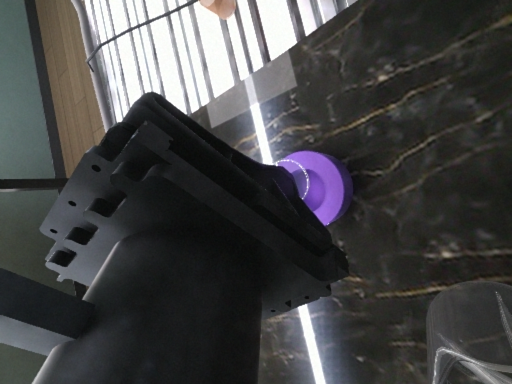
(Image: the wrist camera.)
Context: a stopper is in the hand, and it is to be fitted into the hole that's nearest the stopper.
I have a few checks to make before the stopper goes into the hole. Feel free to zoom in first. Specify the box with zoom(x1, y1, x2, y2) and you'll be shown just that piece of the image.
zoom(220, 100, 350, 230)
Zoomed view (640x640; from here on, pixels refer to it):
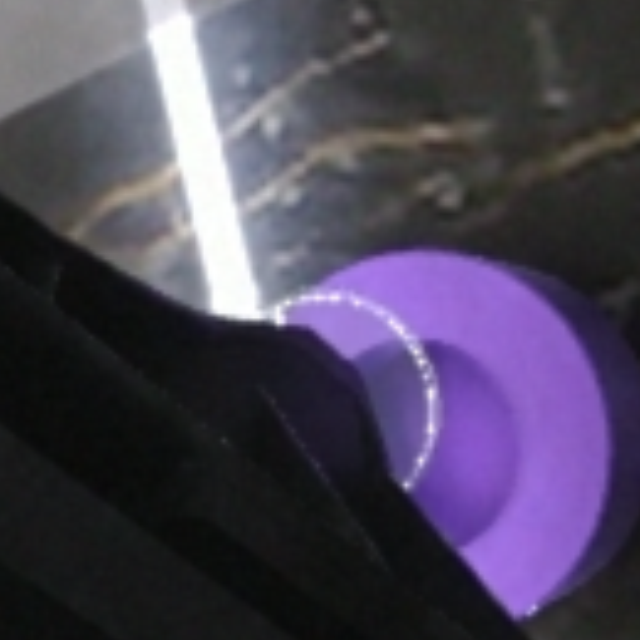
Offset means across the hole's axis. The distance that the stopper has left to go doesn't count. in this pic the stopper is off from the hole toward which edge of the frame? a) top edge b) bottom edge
a
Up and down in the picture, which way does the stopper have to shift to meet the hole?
Down
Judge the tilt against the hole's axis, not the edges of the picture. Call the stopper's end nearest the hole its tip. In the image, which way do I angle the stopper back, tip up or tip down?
Tip down
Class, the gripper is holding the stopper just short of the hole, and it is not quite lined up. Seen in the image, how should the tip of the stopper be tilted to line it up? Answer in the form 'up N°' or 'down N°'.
down 8°
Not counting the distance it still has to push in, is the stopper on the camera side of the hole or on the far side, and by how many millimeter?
On the far side, 2 mm.
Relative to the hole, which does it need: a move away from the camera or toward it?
toward
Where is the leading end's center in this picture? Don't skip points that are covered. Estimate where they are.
[329, 405]
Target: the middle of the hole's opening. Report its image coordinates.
[410, 448]
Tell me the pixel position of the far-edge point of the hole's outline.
[312, 457]
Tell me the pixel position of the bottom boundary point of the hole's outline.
[422, 558]
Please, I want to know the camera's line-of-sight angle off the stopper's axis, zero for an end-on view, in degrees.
26°
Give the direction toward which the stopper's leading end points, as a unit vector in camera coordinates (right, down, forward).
[0.51, -0.19, 0.84]
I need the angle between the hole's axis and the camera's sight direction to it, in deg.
22°
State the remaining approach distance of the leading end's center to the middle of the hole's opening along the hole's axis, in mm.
26 mm
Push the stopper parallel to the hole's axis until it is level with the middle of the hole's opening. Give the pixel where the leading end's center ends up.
[394, 401]
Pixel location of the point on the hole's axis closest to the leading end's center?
[347, 457]
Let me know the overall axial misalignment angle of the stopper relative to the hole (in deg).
8°
